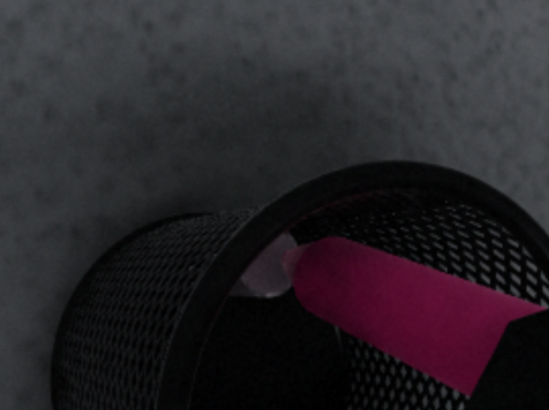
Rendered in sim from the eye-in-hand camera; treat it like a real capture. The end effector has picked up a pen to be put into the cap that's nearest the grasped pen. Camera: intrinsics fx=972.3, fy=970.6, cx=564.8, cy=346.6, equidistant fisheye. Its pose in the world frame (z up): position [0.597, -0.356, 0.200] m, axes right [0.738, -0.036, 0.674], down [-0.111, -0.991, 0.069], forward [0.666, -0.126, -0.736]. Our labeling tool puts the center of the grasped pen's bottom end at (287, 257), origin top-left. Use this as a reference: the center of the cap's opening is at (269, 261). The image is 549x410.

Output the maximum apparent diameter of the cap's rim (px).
64 px

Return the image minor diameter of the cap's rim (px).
58 px

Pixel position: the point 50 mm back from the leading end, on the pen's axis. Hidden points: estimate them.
(397, 306)

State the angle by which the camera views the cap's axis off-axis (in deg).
25°

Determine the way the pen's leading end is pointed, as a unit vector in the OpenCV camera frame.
[-0.61, -0.24, 0.76]

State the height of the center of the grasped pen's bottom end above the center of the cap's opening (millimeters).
13.0 mm

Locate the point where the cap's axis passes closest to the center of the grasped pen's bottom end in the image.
(295, 260)

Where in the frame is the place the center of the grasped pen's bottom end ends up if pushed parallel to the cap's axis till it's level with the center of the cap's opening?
(261, 258)

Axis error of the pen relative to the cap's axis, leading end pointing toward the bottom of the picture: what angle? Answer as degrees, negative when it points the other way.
-10

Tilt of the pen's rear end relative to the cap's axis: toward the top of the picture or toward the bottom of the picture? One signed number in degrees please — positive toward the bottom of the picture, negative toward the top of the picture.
10

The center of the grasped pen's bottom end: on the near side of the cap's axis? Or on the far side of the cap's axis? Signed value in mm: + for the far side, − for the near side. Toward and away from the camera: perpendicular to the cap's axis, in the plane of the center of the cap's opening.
-1.9

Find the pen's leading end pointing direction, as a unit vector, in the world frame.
[0.08, 0.16, -0.98]

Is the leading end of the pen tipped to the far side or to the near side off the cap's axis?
far side

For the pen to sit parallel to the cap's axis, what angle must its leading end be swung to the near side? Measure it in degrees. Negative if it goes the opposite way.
4

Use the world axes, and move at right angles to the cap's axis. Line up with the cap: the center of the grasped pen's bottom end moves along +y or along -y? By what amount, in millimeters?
-y, 0.8 mm

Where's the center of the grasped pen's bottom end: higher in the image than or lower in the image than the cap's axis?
higher

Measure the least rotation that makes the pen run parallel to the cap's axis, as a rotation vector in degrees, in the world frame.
[-9, 5, 0]
